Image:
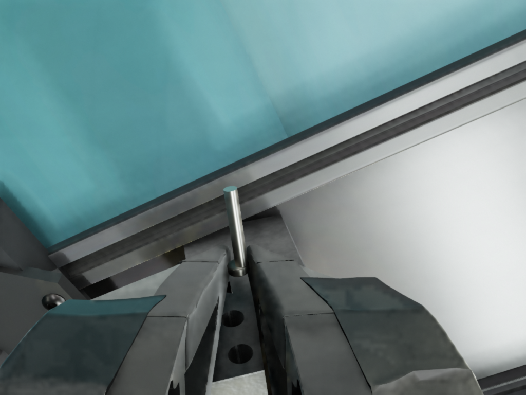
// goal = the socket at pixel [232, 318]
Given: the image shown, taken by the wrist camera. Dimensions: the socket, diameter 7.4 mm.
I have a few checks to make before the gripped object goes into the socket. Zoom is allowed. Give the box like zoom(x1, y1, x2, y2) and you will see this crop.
zoom(140, 180, 340, 380)
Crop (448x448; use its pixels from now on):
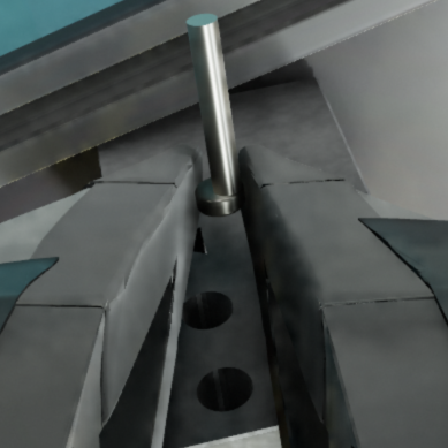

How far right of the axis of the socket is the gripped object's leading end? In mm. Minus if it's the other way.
4

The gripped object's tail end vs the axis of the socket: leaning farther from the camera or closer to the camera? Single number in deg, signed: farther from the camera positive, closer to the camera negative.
7

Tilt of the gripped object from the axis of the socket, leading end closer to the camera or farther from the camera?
closer

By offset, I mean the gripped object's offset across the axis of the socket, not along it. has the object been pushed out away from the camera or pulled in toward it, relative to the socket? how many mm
pushed out away from the camera, 5 mm

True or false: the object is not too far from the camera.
False

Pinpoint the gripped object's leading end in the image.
(221, 205)

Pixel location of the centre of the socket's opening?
(207, 310)

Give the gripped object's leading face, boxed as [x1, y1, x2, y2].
[197, 191, 246, 218]

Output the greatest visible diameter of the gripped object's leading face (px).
49 px

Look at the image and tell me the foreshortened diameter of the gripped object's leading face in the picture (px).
26 px

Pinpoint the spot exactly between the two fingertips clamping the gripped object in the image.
(220, 163)

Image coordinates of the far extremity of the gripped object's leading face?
(219, 192)

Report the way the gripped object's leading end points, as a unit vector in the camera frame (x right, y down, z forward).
[0.11, 0.91, 0.40]

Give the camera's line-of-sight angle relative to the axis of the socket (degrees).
47°

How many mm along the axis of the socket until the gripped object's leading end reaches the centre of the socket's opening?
14 mm

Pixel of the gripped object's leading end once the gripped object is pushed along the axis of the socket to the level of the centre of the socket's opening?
(233, 281)
